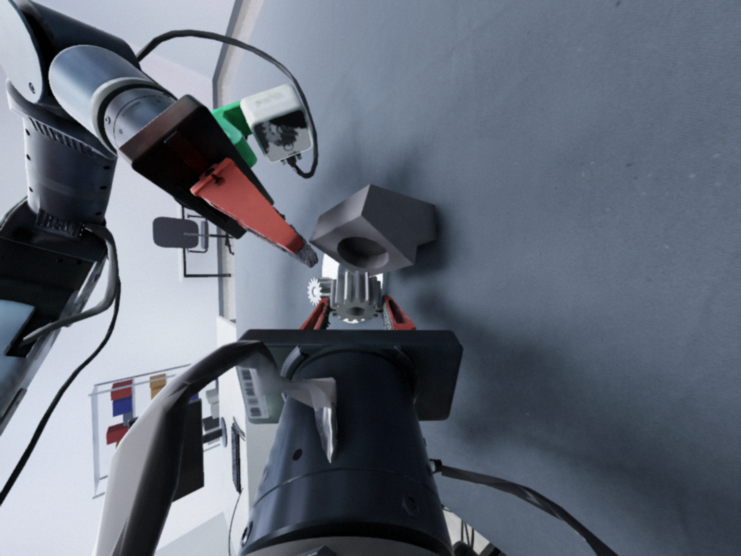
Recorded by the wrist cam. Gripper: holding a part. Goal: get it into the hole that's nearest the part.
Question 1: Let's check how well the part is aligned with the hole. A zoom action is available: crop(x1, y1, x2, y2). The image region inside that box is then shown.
crop(280, 210, 420, 350)
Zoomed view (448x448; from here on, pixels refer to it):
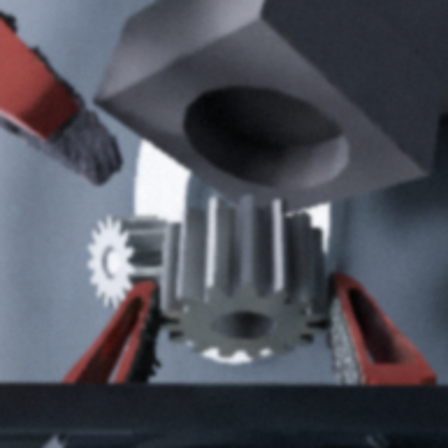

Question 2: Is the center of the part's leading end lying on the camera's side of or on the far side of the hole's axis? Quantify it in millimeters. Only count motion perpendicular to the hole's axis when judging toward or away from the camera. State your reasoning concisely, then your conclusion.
Leading end at [244, 239], hole at [265, 141]
Gap along the axis ≈ 23.0 mm
Pushed straight in, it lands at [263, 168]
Its miss has a component of 26.6 px away from the camera
Scale that way ≈ 2.0 px/mm
Offset = 26.6 / 2.0 = 13.3 mm
Answer: Far side, 13.3 mm

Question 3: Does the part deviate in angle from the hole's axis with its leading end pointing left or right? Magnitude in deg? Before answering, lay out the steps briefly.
Leading end at [244, 239]
20 mm back along its center line: [243, 307]
If it were straight, that would be at [226, 308]
The difference has a component of 16.3 px right
At about 3.96 px/mm, that's 16.3 / 3.96 = 4.1 mm
Its back end leans asin(4.1 / 20) = 12° that way, so its leading end points left
Answer: Left, 12°

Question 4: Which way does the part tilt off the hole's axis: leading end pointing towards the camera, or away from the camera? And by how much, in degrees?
Away, 6°

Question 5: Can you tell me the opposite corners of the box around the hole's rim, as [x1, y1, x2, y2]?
[183, 85, 347, 188]

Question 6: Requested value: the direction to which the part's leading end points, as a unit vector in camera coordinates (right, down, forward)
[-0.02, -0.83, 0.55]

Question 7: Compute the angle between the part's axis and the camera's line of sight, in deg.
58°

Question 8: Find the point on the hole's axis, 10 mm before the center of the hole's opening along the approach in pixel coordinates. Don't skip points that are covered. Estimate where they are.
[256, 172]

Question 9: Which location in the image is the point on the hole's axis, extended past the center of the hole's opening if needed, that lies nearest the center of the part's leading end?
[245, 215]
